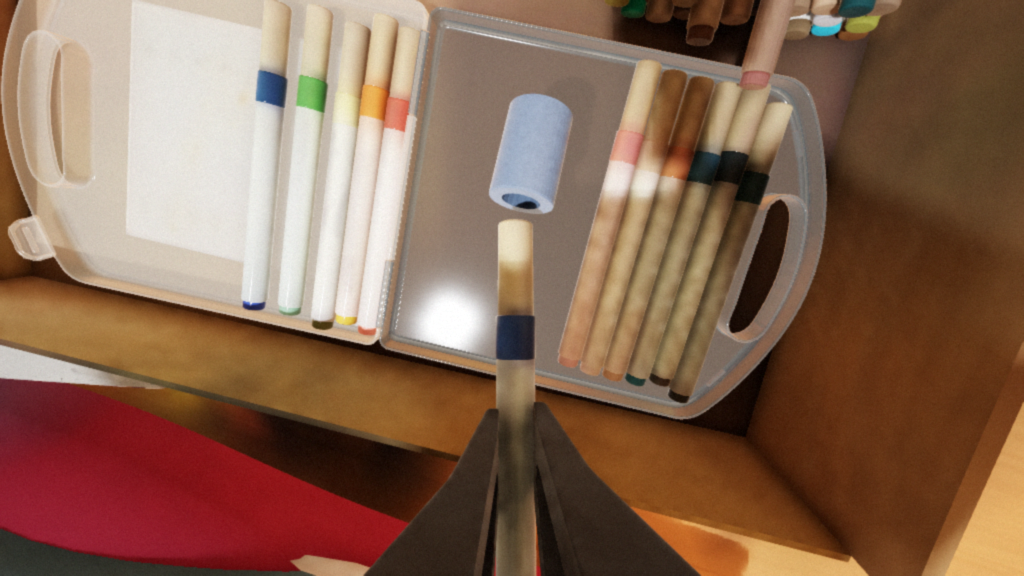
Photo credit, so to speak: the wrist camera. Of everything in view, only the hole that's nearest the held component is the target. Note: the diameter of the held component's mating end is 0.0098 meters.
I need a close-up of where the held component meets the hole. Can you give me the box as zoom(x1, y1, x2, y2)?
zoom(380, 120, 610, 350)
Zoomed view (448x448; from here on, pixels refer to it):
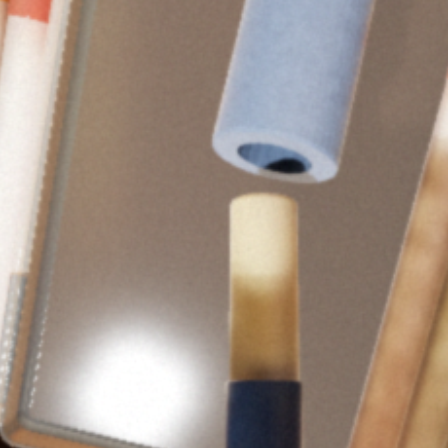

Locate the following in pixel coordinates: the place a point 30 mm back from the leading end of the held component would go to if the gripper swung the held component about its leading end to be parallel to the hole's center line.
[217, 402]

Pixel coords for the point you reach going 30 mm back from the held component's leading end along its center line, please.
[264, 407]

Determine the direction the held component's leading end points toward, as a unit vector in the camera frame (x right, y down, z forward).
[0.00, -1.00, 0.10]

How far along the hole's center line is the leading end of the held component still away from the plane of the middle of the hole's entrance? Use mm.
7.3 mm

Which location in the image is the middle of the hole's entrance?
[274, 158]

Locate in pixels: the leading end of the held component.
[263, 200]

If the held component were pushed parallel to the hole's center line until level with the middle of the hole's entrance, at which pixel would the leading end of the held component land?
[274, 152]

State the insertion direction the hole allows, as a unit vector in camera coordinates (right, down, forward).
[0.22, -0.97, 0.13]

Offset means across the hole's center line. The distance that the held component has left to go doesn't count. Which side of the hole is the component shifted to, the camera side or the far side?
The camera side, 2.7 mm.

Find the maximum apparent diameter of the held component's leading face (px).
67 px

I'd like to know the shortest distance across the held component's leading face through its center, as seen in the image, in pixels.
17 px
